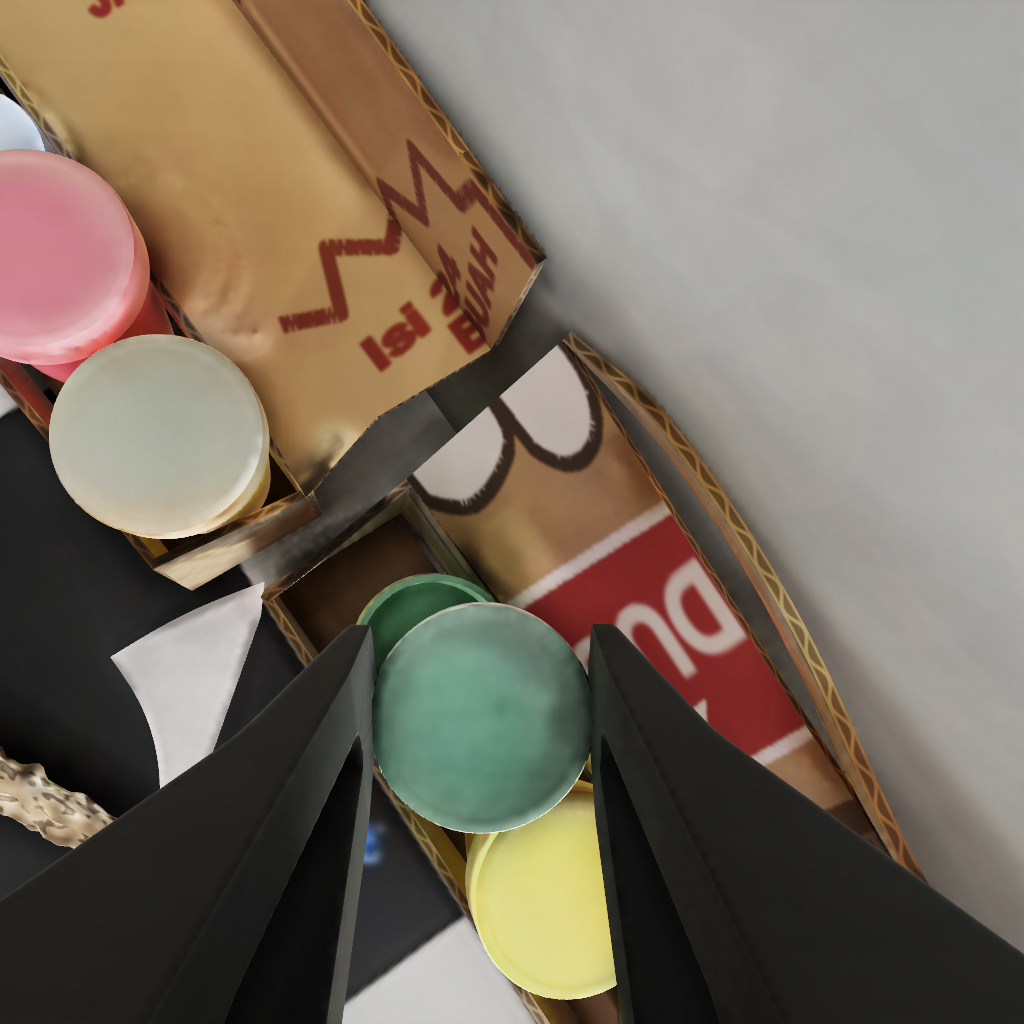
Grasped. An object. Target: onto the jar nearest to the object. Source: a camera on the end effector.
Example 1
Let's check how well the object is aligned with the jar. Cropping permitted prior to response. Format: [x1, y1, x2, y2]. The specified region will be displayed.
[290, 440, 780, 930]
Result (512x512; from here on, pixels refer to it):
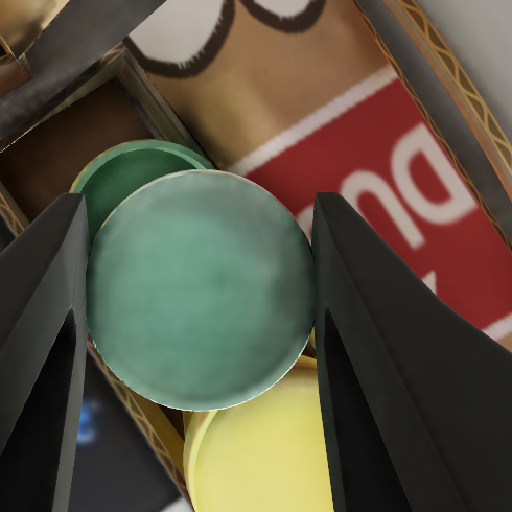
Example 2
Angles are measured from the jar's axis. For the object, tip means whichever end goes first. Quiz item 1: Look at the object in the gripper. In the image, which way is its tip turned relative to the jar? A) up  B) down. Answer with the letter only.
A
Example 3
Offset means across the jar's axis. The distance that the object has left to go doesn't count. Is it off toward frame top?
No
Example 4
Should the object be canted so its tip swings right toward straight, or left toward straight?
Left
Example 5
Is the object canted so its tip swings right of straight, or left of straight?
Right
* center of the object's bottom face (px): (201, 280)
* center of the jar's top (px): (152, 226)
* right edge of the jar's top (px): (236, 225)
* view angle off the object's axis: 8.8 deg
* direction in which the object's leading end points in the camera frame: [-0.03, 0.07, 1.00]
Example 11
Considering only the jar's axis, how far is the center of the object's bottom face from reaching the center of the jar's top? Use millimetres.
Can't tell exactly when looking along the axis: about 6 to 21 mm. A look from the side would help.
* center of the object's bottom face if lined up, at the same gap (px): (157, 229)
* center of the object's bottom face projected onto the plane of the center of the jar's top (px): (193, 273)
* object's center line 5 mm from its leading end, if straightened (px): (206, 284)
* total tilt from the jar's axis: 8.6 deg
